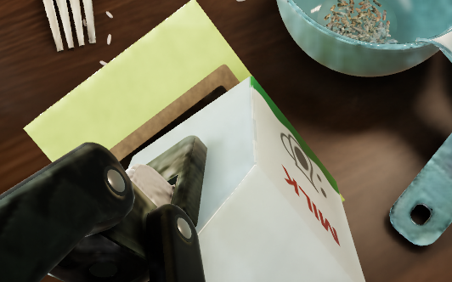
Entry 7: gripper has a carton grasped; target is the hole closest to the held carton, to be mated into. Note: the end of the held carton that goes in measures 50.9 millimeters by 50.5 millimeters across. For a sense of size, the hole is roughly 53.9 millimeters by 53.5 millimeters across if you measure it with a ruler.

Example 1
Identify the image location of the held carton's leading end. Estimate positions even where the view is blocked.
x=235, y=169
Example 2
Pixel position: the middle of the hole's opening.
x=206, y=186
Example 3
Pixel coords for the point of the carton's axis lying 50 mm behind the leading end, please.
x=234, y=272
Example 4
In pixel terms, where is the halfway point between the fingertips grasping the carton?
x=232, y=219
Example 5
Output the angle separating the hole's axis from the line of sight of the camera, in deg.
19 degrees
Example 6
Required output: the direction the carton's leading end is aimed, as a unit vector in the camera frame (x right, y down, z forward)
[0.02, -0.37, 0.93]
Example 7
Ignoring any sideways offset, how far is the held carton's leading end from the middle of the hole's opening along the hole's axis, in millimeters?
10.2 mm
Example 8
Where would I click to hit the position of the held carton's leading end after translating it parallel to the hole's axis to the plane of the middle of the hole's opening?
x=231, y=160
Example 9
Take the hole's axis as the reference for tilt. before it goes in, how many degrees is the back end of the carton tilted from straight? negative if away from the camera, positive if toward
-12°
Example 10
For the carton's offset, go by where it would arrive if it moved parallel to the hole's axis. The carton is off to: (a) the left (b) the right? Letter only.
b
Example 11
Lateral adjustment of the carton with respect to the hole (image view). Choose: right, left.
Left
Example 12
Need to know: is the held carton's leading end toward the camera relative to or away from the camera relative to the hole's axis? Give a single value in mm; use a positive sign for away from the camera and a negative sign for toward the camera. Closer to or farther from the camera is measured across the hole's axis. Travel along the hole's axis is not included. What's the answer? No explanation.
-6.0
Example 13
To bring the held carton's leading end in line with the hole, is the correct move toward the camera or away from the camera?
Away
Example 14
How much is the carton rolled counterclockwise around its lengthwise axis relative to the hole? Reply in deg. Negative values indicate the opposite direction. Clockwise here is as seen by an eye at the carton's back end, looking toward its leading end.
+1
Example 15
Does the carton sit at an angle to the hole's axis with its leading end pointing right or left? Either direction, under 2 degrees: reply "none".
Right
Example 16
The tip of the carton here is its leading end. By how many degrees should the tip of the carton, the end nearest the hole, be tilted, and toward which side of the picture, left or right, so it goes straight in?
11° to the left
